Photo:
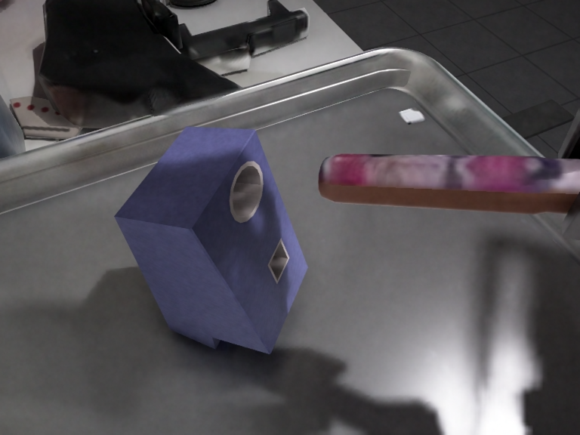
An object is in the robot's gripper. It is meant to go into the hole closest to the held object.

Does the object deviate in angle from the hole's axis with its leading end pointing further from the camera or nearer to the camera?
Nearer
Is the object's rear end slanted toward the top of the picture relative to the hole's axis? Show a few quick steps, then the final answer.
Leading end at (324, 177)
50 mm back along its center line: (501, 183)
If it were straight, that would be at (500, 193)
The difference has a component of 9.8 px toward the top of the picture
At about 3.79 px/mm, that's 9.8 / 3.79 = 2.6 mm
Its rear end leans asin(2.6 / 50) = 3° that way, so its leading end points toward the bottom of the picture
Answer: Yes
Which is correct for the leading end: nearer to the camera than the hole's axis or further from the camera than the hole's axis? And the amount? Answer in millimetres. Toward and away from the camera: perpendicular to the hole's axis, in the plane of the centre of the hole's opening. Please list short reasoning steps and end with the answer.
Leading end at (324, 177), hole at (247, 191)
Gap along the axis ≈ 25.7 mm
Pushed straight in, it lands at (254, 171)
Its miss has a component of 4.7 px further from the camera
Scale that way ≈ 1.54 px/mm
Offset = 4.7 / 1.54 = 3.1 mm
Answer: Further, 3.1 mm
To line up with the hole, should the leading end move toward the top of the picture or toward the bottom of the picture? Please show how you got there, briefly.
Leading end at (324, 177), hole at (247, 191)
Gap along the axis ≈ 25.7 mm
Pushed straight in, it lands at (254, 171)
Its miss has a component of 21.2 px toward the top of the picture
Scale that way ≈ 2.99 px/mm
Offset = 21.2 / 2.99 = 7.1 mm
Answer: Down
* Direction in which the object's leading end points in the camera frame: [-0.91, -0.07, 0.41]
